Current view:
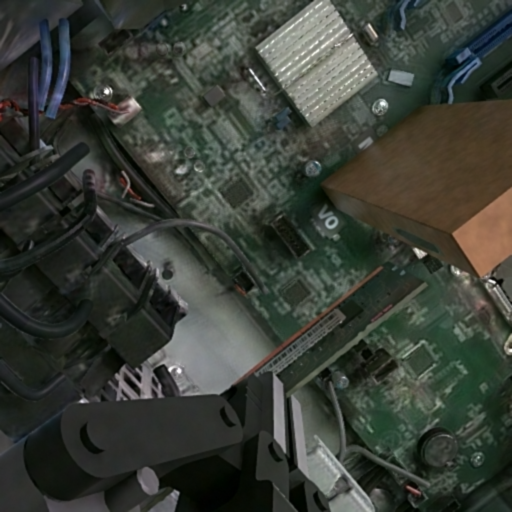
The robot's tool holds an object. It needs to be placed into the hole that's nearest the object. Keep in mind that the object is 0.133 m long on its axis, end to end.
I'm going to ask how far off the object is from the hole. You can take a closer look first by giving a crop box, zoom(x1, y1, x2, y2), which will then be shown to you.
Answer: zoom(232, 130, 512, 410)
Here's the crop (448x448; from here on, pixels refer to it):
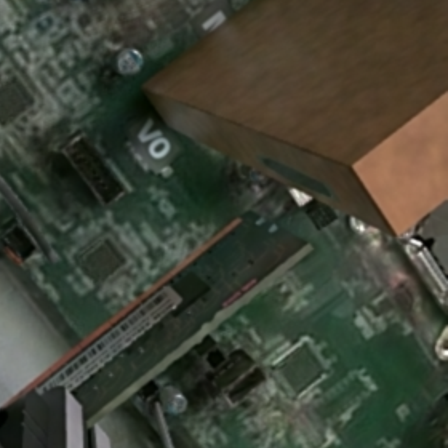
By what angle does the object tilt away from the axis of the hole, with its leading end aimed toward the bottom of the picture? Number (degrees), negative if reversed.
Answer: -1
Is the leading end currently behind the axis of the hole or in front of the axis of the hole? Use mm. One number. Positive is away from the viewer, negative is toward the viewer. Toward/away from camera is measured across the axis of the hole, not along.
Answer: 1.9
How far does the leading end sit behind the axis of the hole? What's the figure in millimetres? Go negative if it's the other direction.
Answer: 1.9
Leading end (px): (278, 227)
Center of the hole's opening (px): (293, 175)
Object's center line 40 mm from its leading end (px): (126, 349)
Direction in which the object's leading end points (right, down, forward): [0.78, -0.63, -0.01]
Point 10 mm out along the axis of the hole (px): (254, 205)
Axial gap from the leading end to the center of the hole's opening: 8.7 mm
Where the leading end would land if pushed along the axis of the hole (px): (312, 201)
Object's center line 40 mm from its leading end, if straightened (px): (124, 346)
